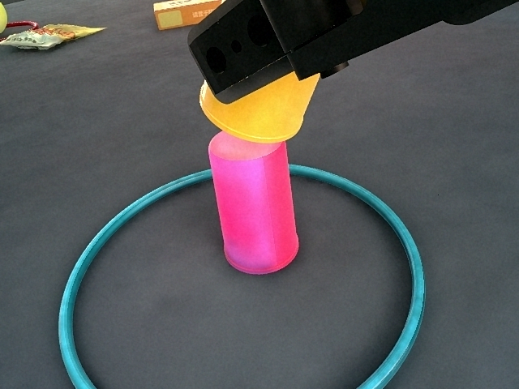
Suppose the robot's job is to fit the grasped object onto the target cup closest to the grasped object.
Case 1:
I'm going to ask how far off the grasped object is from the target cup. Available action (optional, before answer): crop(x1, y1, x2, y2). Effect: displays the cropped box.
crop(170, 70, 320, 220)
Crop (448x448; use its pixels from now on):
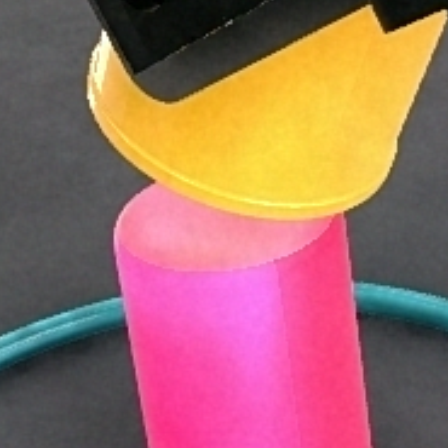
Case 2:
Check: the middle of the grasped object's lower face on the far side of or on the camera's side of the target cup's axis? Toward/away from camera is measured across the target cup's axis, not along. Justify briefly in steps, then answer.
Leading end at [243, 112], target cup at [225, 207]
Gap along the axis ≈ 10.0 mm
Pushed straight on, it lands at [253, 187]
Its miss has a component of 15.8 px away from the camera
Scale that way ≈ 3.89 px/mm
Offset = 15.8 / 3.89 = 4.1 mm
So: far side
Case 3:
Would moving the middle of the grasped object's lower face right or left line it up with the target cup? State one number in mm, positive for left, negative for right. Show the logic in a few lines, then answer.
Leading end at [243, 112], target cup at [225, 207]
Gap along the axis ≈ 10.0 mm
Pushed straight on, it lands at [253, 187]
Its miss has a component of 29.9 px right
Scale that way ≈ 8.15 px/mm
Offset = 29.9 / 8.15 = 3.7 mm
So: 3.7
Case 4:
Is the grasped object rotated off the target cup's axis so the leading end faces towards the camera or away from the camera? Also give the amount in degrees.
13° away
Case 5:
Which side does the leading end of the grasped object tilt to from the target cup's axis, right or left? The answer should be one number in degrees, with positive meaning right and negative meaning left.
-20
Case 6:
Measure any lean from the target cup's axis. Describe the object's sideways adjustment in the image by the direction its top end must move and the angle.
Left, 20°
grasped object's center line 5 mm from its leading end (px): [254, 78]
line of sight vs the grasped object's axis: 55°
